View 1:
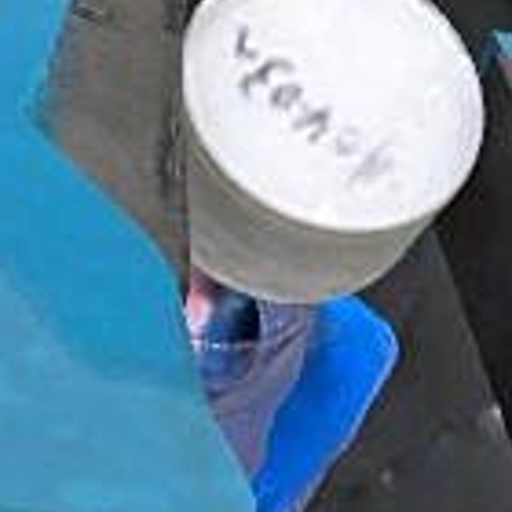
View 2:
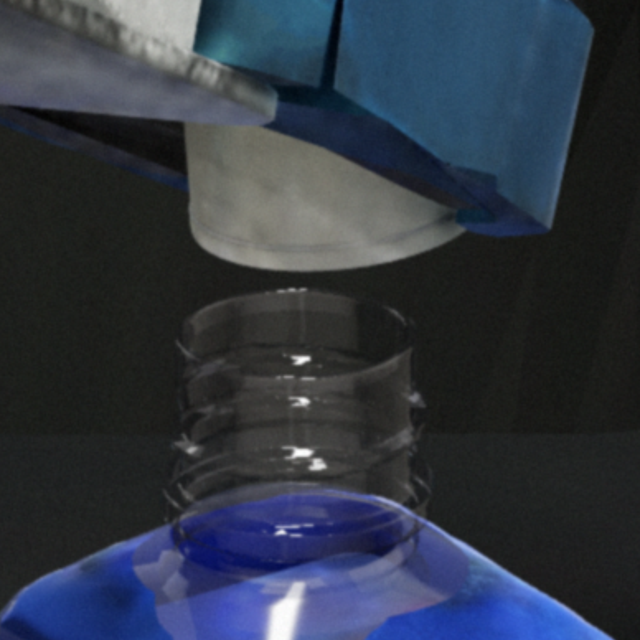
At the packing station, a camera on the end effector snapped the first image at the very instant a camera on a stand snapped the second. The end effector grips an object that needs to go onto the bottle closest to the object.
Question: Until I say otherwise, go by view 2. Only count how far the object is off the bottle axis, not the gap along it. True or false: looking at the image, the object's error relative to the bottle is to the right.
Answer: True
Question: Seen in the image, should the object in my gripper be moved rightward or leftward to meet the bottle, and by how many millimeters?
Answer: Leftward, 6 mm
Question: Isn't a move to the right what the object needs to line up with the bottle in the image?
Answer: No
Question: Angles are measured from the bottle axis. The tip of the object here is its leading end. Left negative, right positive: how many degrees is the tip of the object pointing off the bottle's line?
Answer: 5°
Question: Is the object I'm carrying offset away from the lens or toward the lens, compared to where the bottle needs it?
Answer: It's offset away from the lens.
